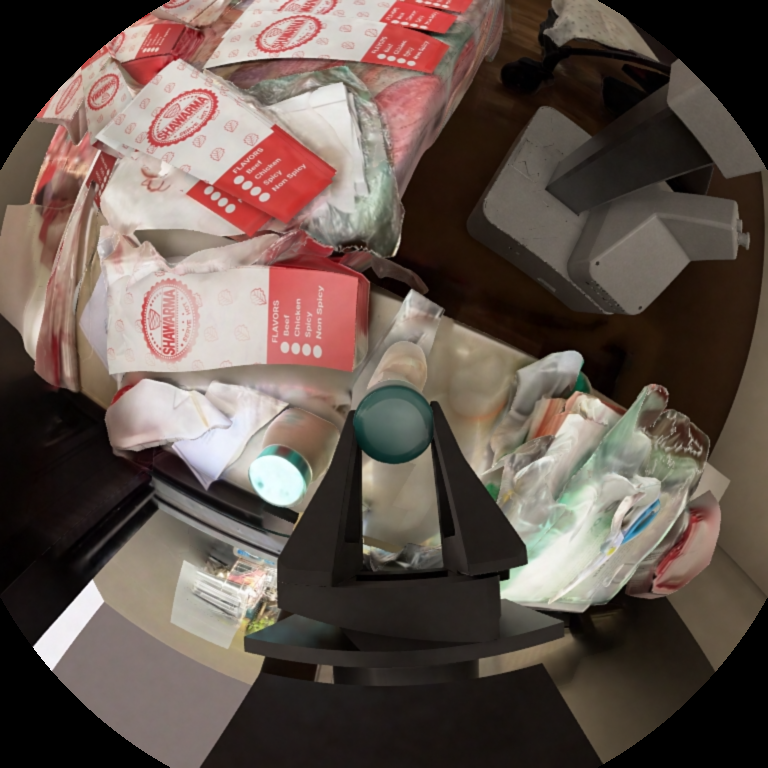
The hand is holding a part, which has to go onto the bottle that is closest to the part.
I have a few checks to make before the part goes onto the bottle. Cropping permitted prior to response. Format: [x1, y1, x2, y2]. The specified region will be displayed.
[340, 370, 460, 490]
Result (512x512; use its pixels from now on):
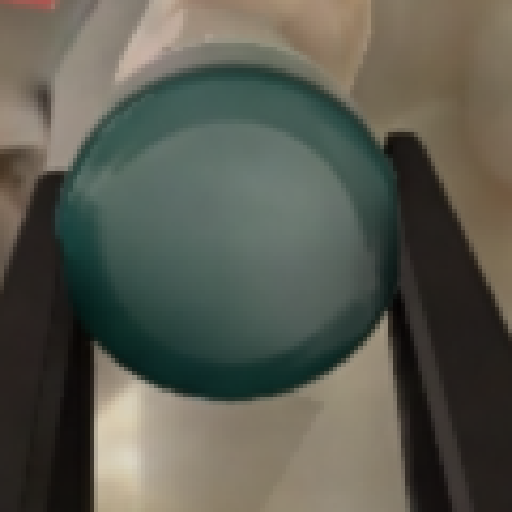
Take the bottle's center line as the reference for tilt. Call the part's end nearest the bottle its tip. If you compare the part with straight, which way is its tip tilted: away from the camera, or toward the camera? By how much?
Away from the camera, 6 degrees
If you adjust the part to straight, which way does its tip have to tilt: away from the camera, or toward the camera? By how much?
Toward the camera, 6 degrees
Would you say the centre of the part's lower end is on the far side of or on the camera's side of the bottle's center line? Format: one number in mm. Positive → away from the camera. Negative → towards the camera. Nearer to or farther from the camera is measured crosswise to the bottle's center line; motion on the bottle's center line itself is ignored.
-3
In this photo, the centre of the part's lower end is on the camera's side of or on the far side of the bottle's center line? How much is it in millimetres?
Camera's side, 3 mm
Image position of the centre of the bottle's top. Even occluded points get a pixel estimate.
(213, 137)
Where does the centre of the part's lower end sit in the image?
(228, 189)
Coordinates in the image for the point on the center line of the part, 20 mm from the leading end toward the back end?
(231, 239)
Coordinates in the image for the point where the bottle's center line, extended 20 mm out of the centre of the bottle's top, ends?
(210, 188)
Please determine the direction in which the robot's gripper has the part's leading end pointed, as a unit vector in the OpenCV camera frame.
[0.02, -0.16, 0.99]
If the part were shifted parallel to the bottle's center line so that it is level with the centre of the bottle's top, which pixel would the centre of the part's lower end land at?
(230, 116)
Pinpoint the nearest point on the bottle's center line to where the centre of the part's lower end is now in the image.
(209, 213)
